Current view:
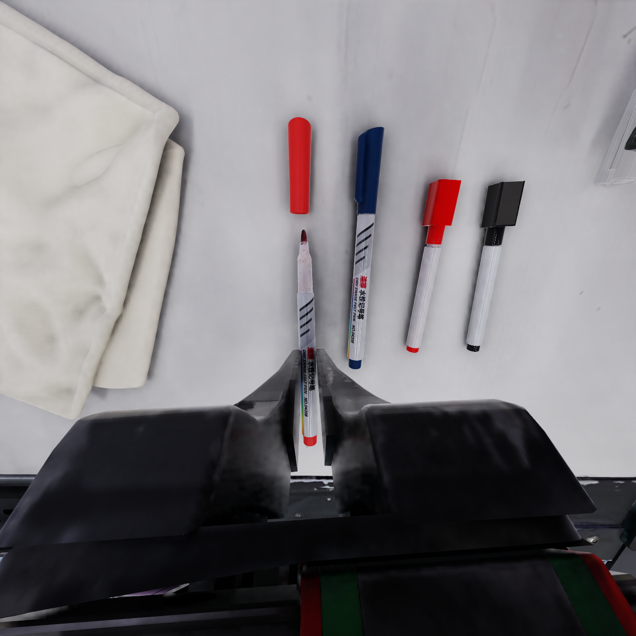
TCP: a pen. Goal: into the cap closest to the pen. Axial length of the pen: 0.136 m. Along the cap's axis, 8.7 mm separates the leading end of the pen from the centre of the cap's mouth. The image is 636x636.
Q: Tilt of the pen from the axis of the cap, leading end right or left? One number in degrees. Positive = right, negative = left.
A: -2.2

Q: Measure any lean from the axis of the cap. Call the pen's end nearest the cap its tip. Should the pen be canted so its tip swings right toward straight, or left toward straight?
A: Right

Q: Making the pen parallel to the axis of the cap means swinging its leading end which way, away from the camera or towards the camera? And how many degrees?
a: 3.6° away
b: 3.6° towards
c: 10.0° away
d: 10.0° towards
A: d

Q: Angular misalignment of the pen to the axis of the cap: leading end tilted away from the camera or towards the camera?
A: Away

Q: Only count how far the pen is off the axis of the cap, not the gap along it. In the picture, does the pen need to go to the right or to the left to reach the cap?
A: It needs to go to the left.

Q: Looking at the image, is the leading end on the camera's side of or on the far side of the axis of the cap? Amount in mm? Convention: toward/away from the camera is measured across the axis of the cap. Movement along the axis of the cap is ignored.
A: Hard to tell from this view: somewhere between 9.0 mm to the camera's side and 15.0 mm to the far side. A closer look or another angle would help.
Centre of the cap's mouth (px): (299, 213)
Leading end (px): (303, 229)
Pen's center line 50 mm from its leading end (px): (306, 315)
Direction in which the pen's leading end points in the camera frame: [-0.02, -0.99, -0.17]
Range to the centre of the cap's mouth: 14.4 cm
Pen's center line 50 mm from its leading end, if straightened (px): (302, 312)
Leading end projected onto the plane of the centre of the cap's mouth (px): (303, 213)
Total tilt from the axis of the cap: 10.2°
